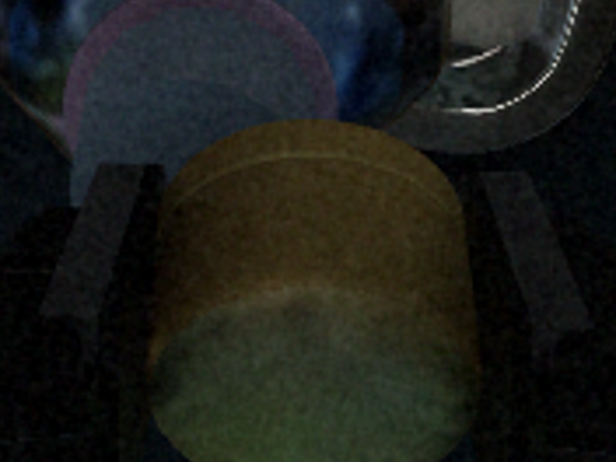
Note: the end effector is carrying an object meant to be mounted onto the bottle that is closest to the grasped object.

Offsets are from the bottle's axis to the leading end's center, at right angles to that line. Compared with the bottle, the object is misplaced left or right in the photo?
Right

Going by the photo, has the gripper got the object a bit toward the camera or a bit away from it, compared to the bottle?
A bit toward the camera, 1.0 mm.

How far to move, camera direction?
1.0 mm away from the camera.

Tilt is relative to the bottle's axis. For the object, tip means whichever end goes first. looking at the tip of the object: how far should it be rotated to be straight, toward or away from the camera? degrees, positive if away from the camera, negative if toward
+17°
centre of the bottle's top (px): [191, 192]
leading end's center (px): [310, 231]
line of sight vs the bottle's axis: 28 degrees
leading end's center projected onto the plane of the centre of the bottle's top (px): [308, 190]
